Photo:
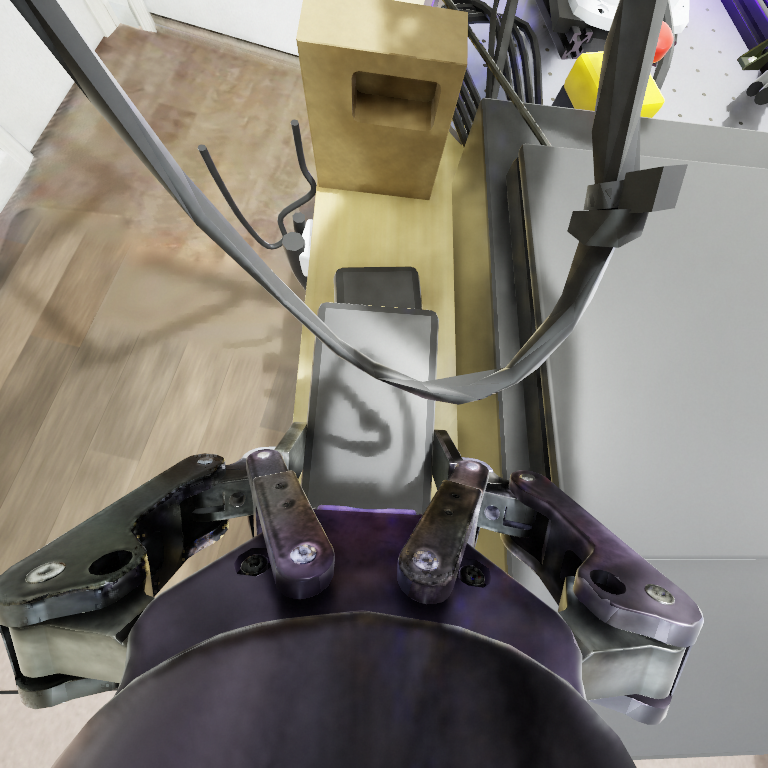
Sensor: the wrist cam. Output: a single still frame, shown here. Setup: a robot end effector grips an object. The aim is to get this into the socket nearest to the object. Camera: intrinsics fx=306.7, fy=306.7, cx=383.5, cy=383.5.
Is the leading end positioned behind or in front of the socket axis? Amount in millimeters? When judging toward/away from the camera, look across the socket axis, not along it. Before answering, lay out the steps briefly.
Leading end at (378, 314), socket at (394, 103)
Gap along the axis ≈ 184.3 mm
Pushed straight in, it lands at (396, 73)
Its miss has a component of 30.2 px toward the viewer
Scale that way ≈ 1.57 px/mm
Offset = 30.2 / 1.57 = 19.2 mm
=> 19.2 mm in front
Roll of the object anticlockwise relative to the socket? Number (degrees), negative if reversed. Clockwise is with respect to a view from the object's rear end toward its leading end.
2
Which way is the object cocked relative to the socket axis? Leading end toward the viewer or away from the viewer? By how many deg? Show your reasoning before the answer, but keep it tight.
If it were straight, the object would be seen about 65° from end-on
It's seen about 70° from end-on
Its rear end leans 70 - 65 = 5° away from the viewer, so its leading end points toward the viewer
=> 5° toward
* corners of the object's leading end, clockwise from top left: (319, 298), (438, 308), (427, 326), (328, 319)
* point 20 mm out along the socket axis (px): (393, 124)
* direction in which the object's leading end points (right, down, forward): [0.07, -0.99, 0.13]
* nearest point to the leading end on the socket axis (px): (378, 327)
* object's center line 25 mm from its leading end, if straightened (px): (375, 355)
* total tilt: 5°
